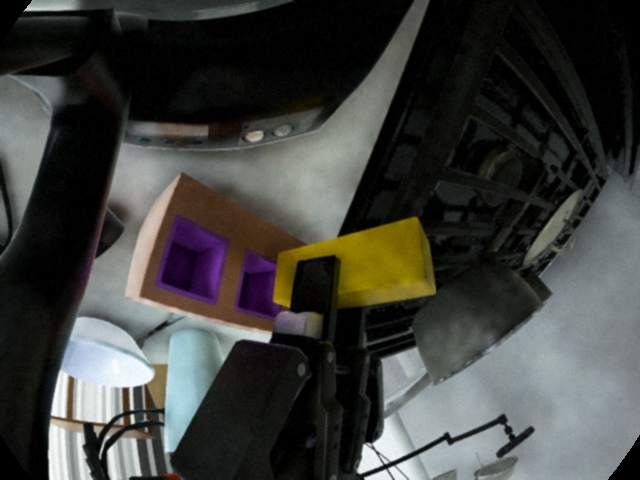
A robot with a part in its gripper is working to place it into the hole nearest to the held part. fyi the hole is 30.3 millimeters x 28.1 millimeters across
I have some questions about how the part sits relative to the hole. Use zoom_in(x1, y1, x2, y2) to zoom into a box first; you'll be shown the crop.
zoom_in(130, 90, 470, 430)
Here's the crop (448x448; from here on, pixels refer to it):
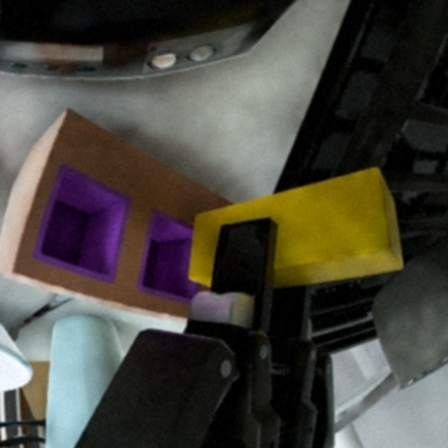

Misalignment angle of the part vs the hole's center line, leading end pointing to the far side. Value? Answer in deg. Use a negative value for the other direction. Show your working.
If it were straight, the part would be seen about 45° from end-on
It's seen about 52° from end-on
Its tail end leans 52 - 45 = 7° to the far side, so its leading end points to the near side
Answer: -7

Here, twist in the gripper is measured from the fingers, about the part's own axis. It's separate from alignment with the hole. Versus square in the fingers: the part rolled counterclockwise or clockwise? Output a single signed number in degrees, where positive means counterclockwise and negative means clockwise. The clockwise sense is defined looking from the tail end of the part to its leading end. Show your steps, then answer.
Across its leading end, its midline runs from (208, 287) to (213, 225)
Square in the fingers, that would run from (207, 287) to (213, 225)
So it's rolled about 1° counterclockwise
Answer: 1

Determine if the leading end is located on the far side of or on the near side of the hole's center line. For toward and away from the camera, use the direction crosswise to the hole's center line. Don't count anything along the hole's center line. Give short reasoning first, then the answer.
Leading end at (210, 255), hole at (174, 258)
Gap along the axis ≈ 7.5 mm
Pushed straight in, it lands at (199, 256)
Its miss has a component of 24.5 px to the far side
Scale that way ≈ 1.7 px/mm
Offset = 24.5 / 1.7 = 14.4 mm
Answer: Far side

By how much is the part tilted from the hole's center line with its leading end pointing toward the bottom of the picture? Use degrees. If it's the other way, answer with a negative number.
2

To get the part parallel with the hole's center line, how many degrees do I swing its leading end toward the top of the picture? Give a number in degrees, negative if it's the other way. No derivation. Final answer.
2

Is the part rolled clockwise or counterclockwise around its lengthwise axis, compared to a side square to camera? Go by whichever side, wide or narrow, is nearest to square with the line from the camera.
Clockwise

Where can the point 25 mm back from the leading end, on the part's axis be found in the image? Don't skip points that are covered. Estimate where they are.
(259, 246)

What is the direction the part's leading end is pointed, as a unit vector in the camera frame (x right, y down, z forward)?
[-0.84, 0.23, 0.49]

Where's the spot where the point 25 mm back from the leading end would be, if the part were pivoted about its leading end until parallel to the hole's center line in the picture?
(255, 249)
